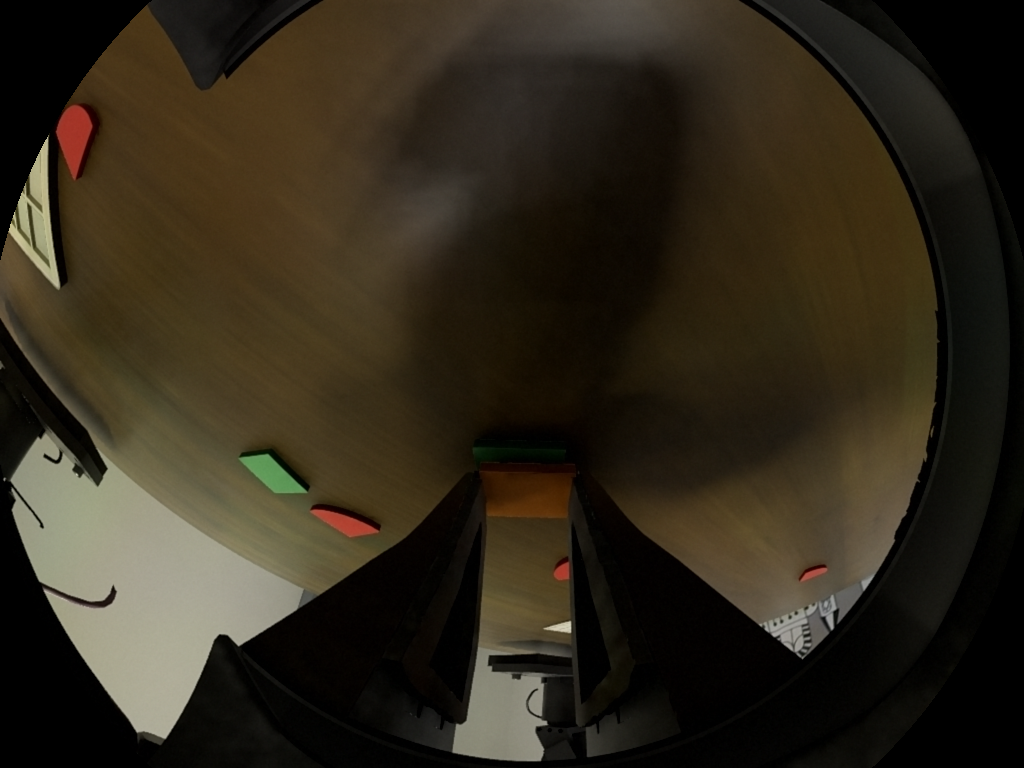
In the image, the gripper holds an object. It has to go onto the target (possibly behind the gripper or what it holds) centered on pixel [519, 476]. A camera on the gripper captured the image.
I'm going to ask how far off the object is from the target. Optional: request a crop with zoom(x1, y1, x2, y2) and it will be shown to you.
zoom(420, 390, 610, 580)
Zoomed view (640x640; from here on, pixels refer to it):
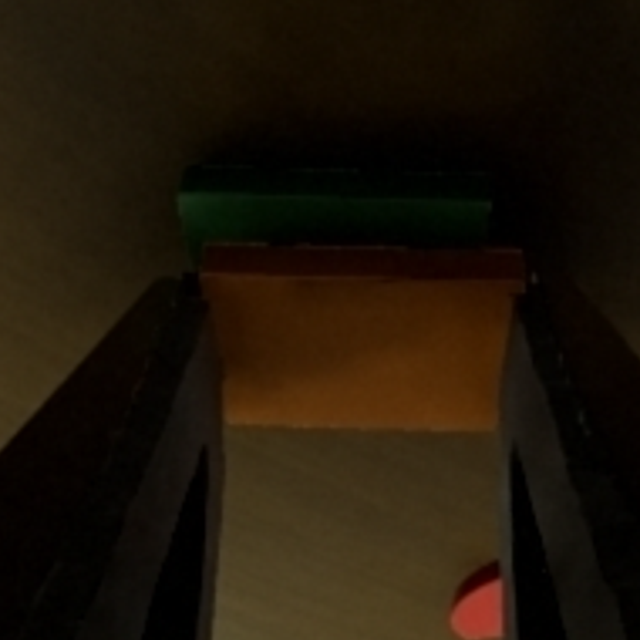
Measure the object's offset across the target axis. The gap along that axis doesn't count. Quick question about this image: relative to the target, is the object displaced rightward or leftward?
It's displaced rightward.
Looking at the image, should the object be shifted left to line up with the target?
Yes
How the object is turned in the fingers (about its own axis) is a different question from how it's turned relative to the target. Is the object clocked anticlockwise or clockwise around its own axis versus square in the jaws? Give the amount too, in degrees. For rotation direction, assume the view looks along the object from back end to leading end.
0 degrees
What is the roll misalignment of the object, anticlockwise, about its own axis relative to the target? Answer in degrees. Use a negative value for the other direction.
-1
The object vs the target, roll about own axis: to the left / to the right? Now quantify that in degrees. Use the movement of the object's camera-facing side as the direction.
1 degree right
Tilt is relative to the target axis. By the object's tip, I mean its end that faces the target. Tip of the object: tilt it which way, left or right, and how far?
2° to the right
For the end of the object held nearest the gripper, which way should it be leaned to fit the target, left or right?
left
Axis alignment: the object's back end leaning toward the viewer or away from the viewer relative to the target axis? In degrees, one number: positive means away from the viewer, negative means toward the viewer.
+1
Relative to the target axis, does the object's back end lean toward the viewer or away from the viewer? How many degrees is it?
1 degree away
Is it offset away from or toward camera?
Away
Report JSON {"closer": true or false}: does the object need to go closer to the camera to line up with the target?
{"closer": true}
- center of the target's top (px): [336, 290]
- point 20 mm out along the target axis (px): [318, 501]
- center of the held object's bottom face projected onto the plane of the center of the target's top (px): [364, 297]
